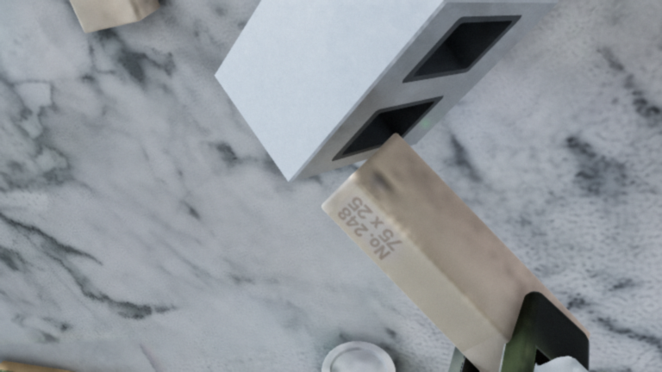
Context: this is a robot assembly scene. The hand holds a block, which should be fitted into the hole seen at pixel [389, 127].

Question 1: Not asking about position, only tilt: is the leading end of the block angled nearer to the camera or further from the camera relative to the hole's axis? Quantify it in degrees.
nearer, 15°

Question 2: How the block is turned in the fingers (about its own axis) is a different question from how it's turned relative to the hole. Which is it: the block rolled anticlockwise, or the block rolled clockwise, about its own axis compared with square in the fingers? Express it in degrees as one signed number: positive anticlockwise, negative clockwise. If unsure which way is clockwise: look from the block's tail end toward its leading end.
+8

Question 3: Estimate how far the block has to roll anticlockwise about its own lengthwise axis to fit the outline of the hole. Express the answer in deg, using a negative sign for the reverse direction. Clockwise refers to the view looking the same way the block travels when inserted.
-7

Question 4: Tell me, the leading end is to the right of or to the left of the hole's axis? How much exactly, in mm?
left, 13 mm

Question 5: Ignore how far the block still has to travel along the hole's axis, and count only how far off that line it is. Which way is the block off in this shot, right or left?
It's off to the left.

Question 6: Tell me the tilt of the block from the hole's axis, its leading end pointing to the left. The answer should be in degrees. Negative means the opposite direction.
+8

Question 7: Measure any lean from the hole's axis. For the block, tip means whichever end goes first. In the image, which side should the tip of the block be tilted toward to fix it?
Right
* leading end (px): (358, 168)
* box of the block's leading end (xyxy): [318, 130, 396, 207]
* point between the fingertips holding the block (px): (522, 331)
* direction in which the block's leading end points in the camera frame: [-0.70, -0.71, 0.01]
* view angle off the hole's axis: 75°
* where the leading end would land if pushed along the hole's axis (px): (350, 156)
